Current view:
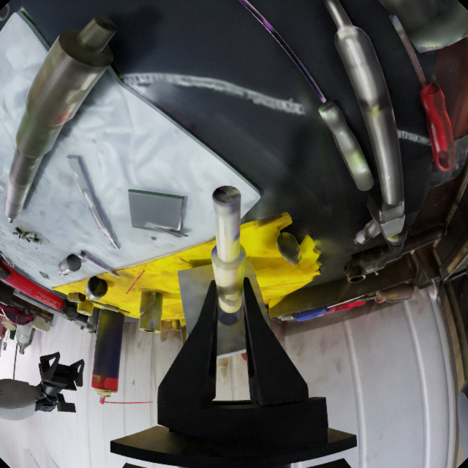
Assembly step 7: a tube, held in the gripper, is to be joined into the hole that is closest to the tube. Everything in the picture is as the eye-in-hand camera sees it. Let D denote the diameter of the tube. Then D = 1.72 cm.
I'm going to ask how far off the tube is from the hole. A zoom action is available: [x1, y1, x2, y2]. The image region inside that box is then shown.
[180, 250, 280, 350]
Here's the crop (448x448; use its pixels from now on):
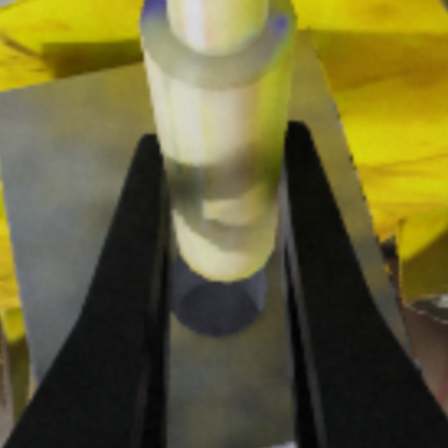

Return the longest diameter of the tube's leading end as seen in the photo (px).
98 px

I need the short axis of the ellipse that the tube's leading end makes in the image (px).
91 px

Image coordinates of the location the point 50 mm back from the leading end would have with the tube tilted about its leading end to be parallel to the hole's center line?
(227, 125)

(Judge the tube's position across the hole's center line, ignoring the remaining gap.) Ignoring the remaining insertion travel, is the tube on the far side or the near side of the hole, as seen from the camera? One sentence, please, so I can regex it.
It is on the far side.

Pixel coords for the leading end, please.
(226, 236)

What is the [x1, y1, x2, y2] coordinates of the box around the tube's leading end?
[177, 191, 275, 283]

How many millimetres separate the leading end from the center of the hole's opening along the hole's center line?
Hard to tell from nearly end-on: roughly 0 to 18 mm. A side view would settle it.

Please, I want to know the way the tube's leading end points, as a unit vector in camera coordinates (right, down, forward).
[0.00, 0.58, 0.81]

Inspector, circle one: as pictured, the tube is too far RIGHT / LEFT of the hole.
Right

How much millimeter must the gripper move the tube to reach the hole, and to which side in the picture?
2.0 mm to the left

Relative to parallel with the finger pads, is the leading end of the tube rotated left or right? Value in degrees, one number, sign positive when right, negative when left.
0

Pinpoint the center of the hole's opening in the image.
(216, 287)

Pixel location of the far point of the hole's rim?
(215, 239)

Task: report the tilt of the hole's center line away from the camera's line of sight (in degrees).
14°

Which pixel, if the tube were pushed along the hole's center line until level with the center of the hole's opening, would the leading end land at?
(226, 258)
